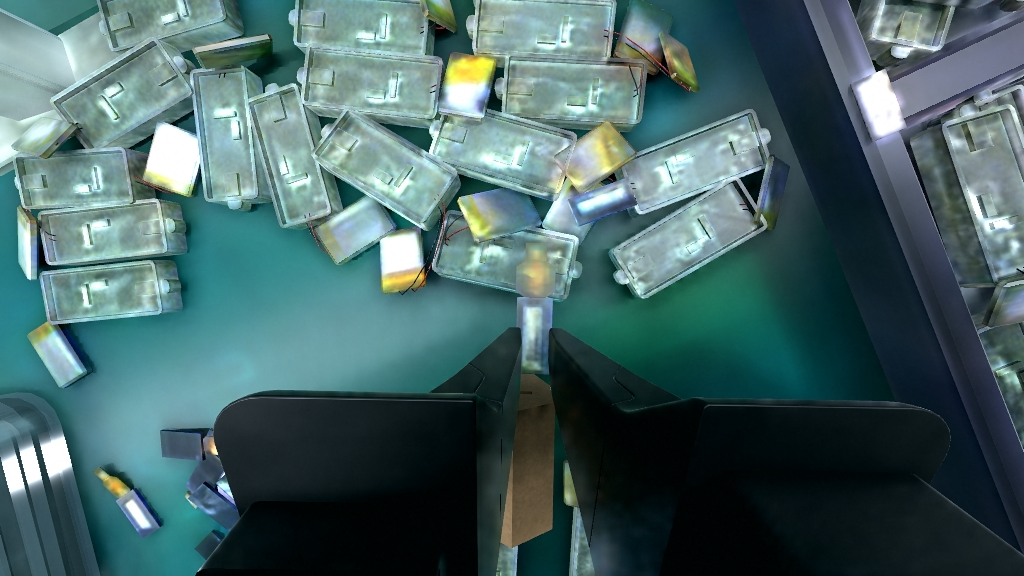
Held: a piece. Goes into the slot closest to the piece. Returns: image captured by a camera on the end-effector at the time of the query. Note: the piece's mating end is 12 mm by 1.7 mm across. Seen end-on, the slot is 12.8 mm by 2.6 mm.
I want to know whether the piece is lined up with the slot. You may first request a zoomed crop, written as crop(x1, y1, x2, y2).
crop(430, 270, 620, 460)
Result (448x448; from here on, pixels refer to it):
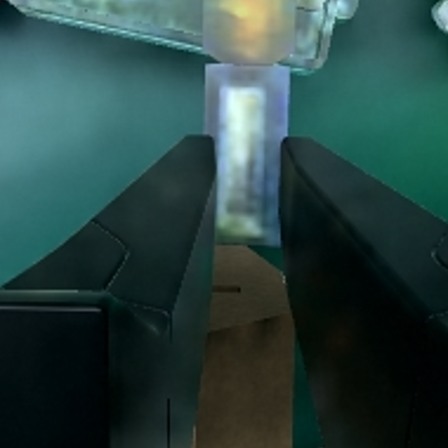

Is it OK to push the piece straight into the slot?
No. Tilt the piece's rear end 2.4° to the near side, pivoting on its leading end. Roll it 6.1° counterclockwise, as seen from its rear end. Move the piece 6.6 mm left and 5.8 mm to the far side. Then slide it straight in.

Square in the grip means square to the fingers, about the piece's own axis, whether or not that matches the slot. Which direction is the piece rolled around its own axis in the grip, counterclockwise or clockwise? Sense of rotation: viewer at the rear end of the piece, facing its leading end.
Clockwise
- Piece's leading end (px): (243,244)
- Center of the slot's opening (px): (197,289)
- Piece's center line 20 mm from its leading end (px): (245,104)
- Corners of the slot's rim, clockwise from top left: (155,285), (239,286), (240,293), (154,291)
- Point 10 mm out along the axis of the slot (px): (198,224)
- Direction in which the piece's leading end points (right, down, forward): [-0.02, 1.00, 0.02]
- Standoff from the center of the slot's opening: 9.0 mm
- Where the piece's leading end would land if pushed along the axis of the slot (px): (241,305)
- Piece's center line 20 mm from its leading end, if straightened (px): (245,105)
